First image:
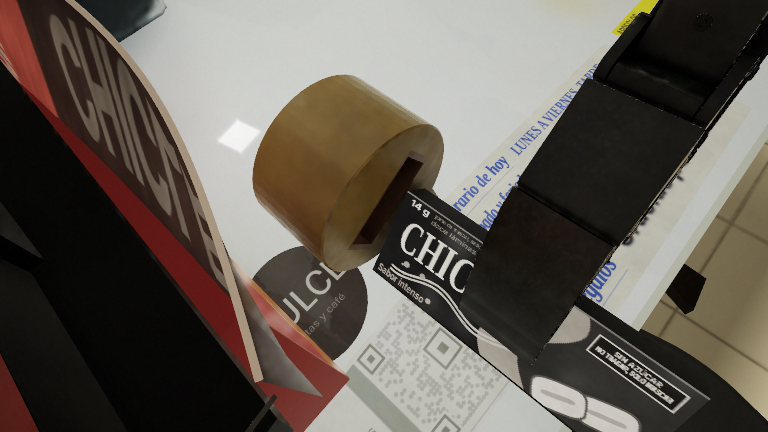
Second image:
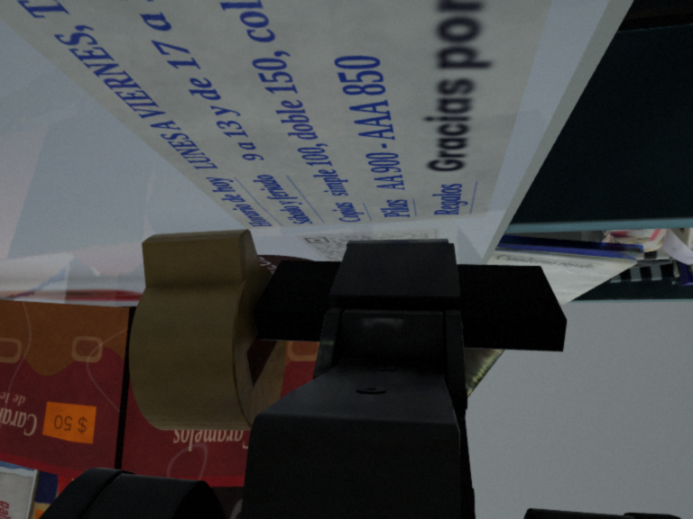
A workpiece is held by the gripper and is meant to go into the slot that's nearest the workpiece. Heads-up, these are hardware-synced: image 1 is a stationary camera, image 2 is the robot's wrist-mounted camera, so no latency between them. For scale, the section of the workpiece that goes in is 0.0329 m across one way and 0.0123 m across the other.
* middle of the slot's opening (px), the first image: (388, 203)
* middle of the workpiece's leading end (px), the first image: (396, 228)
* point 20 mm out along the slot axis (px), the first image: (434, 239)
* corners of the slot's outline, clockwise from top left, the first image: (408, 156), (423, 163), (371, 244), (352, 244)
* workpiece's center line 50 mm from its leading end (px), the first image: (514, 315)
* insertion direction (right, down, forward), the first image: [-0.72, -0.57, 0.39]
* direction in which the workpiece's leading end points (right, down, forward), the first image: [-0.72, -0.53, 0.44]
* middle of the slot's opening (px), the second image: (264, 344)
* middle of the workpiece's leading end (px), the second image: (269, 297)
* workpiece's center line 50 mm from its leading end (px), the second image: (408, 300)
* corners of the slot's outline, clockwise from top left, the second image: (274, 307), (278, 338), (252, 387), (246, 352)
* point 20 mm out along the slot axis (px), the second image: (319, 343)
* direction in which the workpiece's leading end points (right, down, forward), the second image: [-0.99, -0.01, 0.17]
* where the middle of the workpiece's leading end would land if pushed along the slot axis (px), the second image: (265, 297)
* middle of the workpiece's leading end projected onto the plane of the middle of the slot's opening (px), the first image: (393, 225)
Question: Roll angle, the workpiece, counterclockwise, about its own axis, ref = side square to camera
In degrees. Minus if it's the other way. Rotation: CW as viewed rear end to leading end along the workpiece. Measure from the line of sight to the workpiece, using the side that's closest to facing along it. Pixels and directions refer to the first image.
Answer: 25
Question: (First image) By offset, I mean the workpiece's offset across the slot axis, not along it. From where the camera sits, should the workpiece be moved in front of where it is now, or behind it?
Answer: in front
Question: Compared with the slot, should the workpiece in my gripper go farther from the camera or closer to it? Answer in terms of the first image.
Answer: It should go closer to the camera.
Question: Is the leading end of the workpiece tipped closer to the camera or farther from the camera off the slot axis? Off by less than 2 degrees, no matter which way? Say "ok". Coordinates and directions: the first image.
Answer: farther
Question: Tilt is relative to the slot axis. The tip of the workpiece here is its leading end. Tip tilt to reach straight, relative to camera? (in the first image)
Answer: 3° toward the camera.
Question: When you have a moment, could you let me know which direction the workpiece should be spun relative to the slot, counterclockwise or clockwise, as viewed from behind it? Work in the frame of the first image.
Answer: Clockwise
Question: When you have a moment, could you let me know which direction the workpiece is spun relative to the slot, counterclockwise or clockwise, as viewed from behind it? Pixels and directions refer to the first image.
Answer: Counterclockwise
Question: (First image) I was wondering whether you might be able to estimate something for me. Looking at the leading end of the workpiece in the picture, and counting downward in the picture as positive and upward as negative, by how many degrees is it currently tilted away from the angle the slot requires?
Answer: +2°
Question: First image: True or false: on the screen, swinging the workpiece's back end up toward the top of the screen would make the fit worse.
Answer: True
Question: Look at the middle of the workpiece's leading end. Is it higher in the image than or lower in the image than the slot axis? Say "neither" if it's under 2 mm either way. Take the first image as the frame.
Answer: lower
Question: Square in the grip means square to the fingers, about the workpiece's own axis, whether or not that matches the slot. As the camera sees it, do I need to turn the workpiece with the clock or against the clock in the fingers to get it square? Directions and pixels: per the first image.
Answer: with
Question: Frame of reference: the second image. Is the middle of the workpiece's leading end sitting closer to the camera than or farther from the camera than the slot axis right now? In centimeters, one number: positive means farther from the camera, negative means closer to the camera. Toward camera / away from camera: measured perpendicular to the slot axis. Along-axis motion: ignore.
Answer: 0.13
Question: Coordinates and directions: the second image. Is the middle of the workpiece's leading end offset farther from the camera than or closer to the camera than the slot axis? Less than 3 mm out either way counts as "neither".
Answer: neither
